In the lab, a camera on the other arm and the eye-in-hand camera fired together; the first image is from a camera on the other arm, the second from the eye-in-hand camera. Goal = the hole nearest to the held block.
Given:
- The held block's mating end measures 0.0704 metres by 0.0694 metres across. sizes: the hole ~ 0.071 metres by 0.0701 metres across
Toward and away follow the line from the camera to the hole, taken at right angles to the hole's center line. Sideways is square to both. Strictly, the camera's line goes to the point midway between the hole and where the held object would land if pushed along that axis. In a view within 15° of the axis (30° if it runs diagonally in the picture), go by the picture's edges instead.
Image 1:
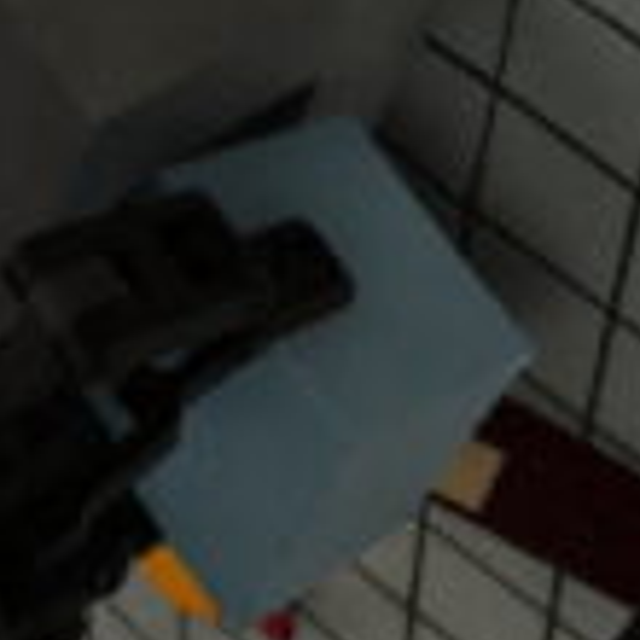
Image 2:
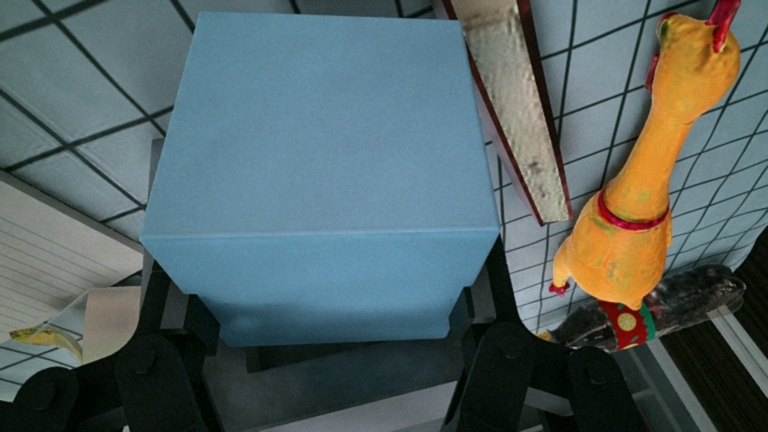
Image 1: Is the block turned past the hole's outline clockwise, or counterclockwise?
clockwise
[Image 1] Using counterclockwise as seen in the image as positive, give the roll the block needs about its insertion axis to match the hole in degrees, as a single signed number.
11
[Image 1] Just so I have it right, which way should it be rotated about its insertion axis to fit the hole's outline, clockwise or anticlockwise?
Anticlockwise
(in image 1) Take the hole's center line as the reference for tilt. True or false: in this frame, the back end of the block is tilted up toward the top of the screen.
False
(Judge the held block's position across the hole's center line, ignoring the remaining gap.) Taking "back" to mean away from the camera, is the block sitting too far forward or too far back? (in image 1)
too far back
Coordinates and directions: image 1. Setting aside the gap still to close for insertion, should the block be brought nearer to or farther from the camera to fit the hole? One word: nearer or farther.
nearer
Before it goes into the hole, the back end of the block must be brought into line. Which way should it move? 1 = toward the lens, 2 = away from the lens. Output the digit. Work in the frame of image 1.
2
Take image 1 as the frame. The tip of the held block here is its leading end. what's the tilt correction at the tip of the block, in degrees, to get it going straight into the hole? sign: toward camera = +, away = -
+3°
